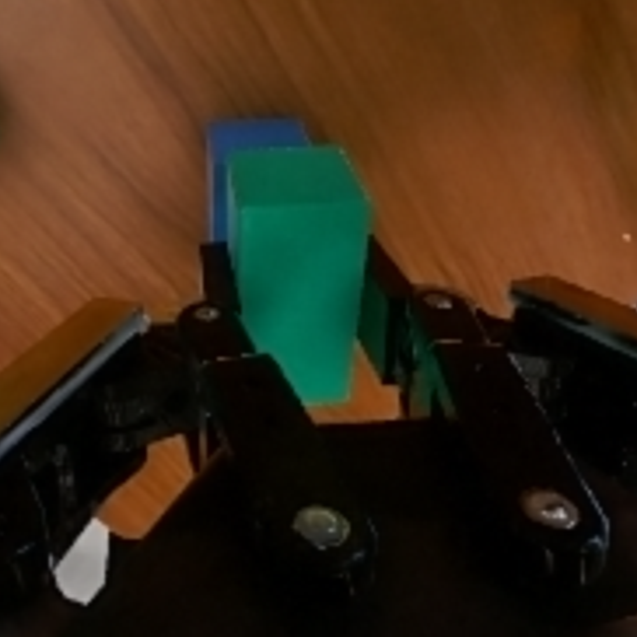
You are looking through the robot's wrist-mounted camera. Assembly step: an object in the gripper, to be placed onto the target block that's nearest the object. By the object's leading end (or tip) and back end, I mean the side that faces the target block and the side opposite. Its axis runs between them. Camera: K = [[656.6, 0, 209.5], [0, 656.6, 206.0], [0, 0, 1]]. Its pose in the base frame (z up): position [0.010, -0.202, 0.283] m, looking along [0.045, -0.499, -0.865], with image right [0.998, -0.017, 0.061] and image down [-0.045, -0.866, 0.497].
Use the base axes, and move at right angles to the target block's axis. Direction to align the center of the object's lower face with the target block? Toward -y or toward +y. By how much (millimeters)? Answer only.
-y, 9 mm
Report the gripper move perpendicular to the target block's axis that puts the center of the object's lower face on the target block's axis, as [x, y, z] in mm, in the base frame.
[-2.9, -8.9, 0.0]
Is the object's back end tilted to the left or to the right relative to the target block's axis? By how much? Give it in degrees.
left, 0.6°
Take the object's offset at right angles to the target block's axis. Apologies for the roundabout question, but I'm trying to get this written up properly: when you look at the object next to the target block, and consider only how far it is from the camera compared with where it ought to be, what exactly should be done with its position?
Move it farther from the camera
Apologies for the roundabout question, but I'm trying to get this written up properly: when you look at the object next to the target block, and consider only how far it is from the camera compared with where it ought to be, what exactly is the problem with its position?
It's too close to the camera
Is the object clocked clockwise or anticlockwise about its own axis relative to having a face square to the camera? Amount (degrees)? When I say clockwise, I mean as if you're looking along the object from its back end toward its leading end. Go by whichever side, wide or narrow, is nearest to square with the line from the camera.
clockwise, 14.0°
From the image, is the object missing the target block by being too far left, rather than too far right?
No
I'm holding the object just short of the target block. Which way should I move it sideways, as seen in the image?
Left.
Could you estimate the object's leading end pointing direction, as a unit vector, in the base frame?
[0.01, 0.01, -1.00]
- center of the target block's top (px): (263, 254)
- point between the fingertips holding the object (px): (283, 272)
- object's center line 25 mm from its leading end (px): (295, 305)
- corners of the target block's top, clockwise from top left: (211, 162), (320, 157), (307, 332), (214, 337)
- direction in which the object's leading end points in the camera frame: [-0.05, -0.51, 0.86]
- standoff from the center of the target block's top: 10 mm
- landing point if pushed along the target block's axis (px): (274, 227)
